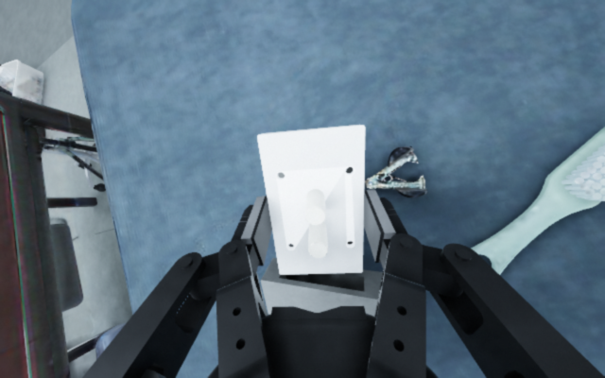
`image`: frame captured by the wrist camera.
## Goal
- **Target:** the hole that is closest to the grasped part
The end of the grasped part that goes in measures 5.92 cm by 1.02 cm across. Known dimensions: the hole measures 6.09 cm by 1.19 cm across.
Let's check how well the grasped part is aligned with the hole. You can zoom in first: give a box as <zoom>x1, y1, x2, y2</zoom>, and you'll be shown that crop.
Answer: <zoom>140, 60, 410, 330</zoom>
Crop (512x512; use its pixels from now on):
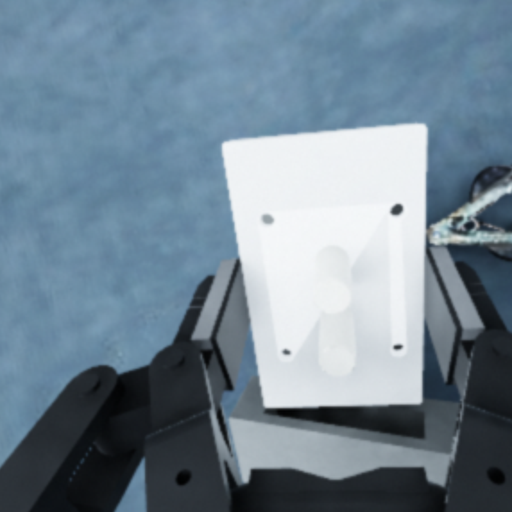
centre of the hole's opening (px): (342, 413)
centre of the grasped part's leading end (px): (341, 396)
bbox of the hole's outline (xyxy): [263, 390, 426, 439]
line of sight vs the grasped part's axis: 48°
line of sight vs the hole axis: 42°
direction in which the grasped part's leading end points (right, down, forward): [0.09, 0.94, 0.33]
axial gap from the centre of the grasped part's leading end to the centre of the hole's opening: 4.3 mm
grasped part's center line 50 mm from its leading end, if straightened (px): (334, 284)
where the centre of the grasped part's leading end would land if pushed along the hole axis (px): (342, 405)
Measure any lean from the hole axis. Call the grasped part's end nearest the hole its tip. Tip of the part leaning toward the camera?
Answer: Yes
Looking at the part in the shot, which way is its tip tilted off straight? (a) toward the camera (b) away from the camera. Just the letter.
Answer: a
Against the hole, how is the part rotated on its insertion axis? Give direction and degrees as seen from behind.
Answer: Anticlockwise 12°
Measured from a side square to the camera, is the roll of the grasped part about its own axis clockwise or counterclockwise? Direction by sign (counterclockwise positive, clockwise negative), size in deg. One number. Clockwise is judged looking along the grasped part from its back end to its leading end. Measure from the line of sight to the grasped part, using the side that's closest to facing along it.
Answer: -2
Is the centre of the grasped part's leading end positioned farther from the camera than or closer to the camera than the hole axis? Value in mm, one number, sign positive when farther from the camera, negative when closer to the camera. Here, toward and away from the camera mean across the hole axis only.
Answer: 3.8
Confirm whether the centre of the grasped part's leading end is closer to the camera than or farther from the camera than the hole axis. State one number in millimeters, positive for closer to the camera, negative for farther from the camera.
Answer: -3.8
